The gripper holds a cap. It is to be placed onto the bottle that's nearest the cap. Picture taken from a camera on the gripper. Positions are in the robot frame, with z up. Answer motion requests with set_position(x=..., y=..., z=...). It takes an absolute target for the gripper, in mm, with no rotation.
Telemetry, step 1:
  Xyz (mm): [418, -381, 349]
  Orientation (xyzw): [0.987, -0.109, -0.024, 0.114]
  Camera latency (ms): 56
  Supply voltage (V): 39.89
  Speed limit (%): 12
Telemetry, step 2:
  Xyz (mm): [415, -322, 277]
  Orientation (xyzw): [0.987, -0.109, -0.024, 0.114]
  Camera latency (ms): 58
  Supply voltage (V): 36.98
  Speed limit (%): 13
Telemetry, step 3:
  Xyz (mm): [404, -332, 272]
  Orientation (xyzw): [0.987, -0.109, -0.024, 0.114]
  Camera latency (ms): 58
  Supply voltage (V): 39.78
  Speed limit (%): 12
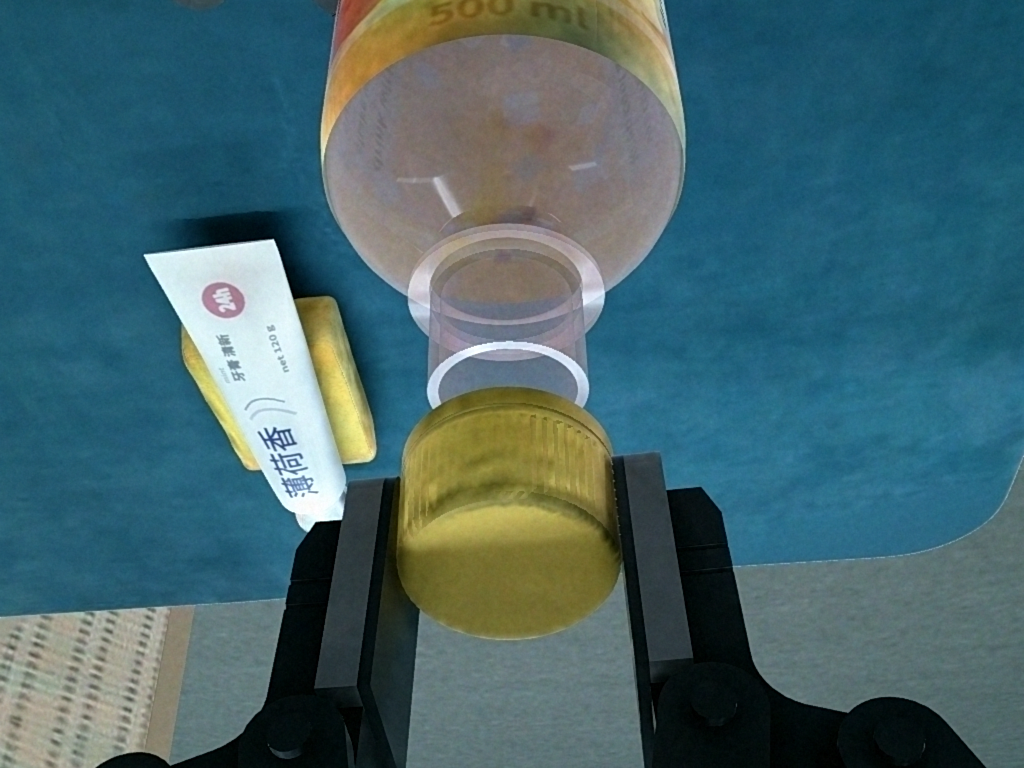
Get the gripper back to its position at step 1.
set_position(x=418, y=-381, z=349)
